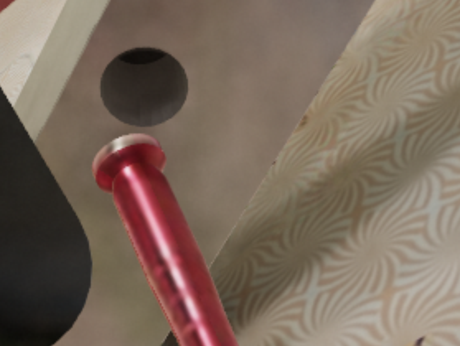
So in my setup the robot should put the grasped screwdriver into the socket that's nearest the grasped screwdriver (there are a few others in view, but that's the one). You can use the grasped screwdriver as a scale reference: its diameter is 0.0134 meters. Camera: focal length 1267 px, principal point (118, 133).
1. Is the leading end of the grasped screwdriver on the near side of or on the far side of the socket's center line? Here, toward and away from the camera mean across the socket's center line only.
Near side
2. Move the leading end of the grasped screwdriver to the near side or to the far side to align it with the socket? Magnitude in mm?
Far side, 0.8 mm
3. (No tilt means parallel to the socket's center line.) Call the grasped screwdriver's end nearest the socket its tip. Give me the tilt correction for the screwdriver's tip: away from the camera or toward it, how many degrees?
Away from the camera, 20°
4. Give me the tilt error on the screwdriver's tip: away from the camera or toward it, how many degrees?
Toward the camera, 20°
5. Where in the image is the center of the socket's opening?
(144, 87)
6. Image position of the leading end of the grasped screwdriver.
(125, 156)
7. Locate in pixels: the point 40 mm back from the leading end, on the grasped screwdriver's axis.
(201, 329)
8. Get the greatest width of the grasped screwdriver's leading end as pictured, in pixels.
73 px
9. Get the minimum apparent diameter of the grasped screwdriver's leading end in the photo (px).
46 px
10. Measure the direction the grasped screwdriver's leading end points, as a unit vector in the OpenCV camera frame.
[-0.31, -0.70, 0.65]
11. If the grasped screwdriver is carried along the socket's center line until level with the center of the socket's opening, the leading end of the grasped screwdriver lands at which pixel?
(122, 85)
